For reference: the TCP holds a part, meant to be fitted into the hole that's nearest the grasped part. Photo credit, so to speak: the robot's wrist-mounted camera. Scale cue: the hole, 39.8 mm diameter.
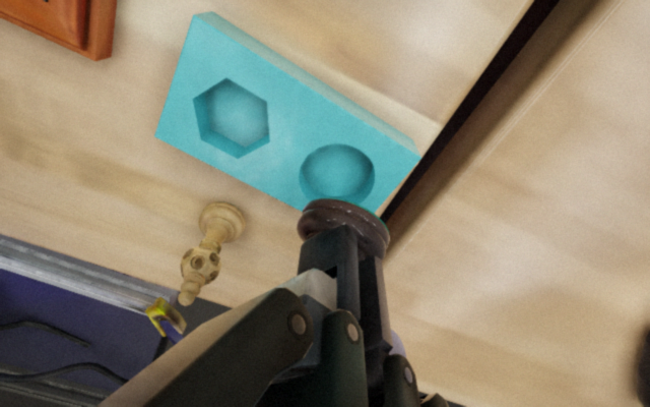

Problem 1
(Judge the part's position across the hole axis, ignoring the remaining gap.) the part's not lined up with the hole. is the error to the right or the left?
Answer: to the right

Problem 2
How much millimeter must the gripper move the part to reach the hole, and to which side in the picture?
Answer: 4.3 mm to the left

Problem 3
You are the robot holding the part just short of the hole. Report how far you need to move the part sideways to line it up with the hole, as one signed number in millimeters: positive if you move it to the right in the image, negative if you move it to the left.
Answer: -4.3 mm

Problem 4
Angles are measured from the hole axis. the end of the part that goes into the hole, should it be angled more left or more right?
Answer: left

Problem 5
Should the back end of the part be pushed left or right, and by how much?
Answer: Right, 21°

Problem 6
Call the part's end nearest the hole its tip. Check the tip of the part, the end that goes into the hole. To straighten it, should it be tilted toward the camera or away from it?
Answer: Away from it

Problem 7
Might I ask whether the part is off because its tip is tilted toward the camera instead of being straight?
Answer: Yes

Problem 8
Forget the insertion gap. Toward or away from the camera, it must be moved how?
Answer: Away from the camera
